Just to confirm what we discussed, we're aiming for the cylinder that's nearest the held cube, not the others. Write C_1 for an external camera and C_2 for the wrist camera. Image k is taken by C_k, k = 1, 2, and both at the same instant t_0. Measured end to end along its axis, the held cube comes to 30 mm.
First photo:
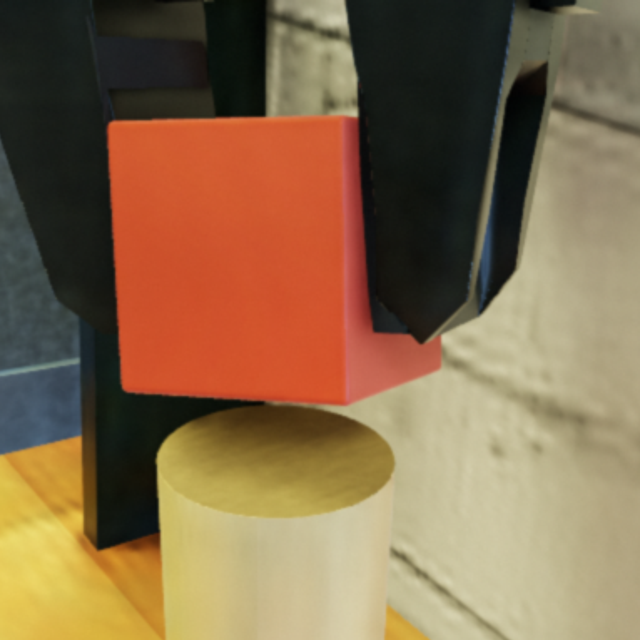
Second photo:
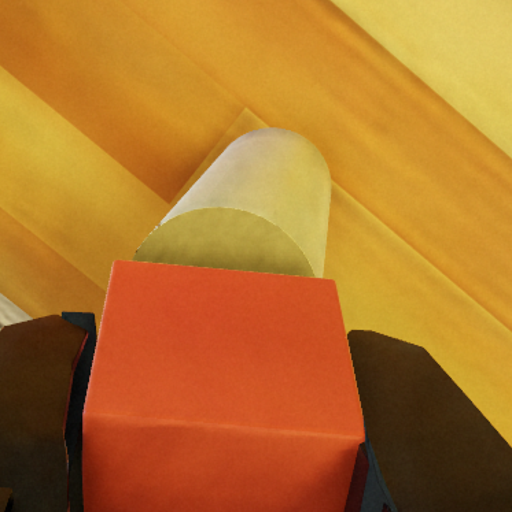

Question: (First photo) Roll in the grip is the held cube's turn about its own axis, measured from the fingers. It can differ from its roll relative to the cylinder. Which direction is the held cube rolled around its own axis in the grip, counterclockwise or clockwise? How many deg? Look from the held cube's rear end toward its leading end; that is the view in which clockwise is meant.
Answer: 3.1° clockwise

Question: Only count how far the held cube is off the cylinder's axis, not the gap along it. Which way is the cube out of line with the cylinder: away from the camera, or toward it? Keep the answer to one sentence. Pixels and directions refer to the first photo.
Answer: It is out of line away from the camera.

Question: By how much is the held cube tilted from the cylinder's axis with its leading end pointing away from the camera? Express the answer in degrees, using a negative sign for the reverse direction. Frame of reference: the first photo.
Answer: -16.4

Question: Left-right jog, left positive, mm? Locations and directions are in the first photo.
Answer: 1.5 mm

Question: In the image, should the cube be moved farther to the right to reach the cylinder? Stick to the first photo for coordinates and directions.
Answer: No

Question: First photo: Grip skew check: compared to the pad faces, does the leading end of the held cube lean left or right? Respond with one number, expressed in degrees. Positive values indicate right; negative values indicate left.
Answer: 0.0

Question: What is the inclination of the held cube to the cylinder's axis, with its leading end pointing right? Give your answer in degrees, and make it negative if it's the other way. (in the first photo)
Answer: 2.4

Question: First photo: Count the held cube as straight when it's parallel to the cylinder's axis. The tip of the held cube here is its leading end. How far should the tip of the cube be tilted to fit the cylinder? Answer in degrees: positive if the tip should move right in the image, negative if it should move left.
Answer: -2.4°
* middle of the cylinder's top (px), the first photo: (277, 456)
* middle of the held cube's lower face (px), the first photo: (291, 381)
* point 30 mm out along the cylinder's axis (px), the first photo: (279, 219)
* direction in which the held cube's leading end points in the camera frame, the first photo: [0.00, 0.97, 0.23]
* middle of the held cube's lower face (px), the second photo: (212, 356)
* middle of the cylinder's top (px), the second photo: (219, 304)
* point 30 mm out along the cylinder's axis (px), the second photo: (182, 388)
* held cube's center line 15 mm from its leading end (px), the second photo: (212, 427)
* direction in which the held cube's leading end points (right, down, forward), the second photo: [0.05, -0.60, 0.80]
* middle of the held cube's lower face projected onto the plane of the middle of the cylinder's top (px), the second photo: (220, 336)
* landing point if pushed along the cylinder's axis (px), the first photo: (290, 438)
